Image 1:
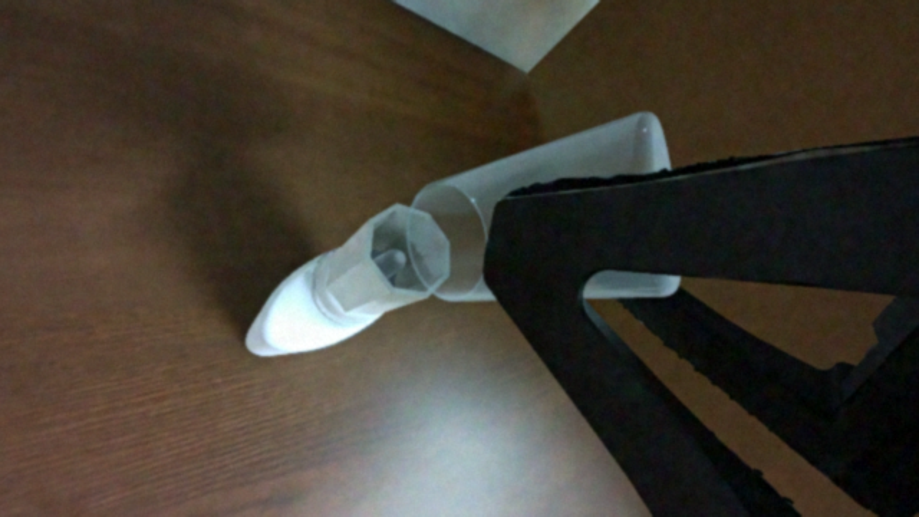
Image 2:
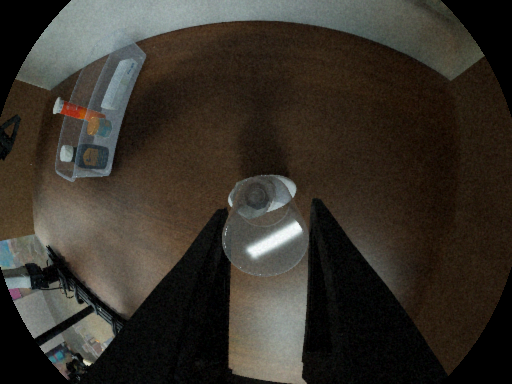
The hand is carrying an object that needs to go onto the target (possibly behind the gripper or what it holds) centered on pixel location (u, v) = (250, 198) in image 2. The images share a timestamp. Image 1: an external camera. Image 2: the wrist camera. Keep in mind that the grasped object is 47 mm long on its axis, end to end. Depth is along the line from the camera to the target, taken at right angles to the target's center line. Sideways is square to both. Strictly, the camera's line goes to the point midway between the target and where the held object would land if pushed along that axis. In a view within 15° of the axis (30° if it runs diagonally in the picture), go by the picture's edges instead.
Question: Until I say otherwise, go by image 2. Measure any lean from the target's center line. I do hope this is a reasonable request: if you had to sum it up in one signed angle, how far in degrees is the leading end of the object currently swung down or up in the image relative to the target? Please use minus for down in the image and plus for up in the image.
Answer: +13°

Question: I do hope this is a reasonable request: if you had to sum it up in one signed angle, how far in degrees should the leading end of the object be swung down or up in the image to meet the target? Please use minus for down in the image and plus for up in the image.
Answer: -13°

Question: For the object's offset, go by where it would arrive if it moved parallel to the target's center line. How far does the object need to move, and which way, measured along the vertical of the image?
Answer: 1.6 mm toward the top
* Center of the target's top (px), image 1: (411, 249)
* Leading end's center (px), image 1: (453, 240)
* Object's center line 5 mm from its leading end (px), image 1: (468, 238)
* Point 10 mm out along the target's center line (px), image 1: (432, 237)
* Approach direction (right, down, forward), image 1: [-0.60, 0.27, 0.75]
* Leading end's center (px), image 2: (263, 202)
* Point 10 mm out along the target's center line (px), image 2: (246, 199)
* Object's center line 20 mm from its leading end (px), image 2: (264, 215)
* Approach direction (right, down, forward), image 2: [0.16, -0.03, 0.99]
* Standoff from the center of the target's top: 6.5 mm
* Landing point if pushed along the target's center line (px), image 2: (264, 201)
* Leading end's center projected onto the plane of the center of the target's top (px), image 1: (439, 248)
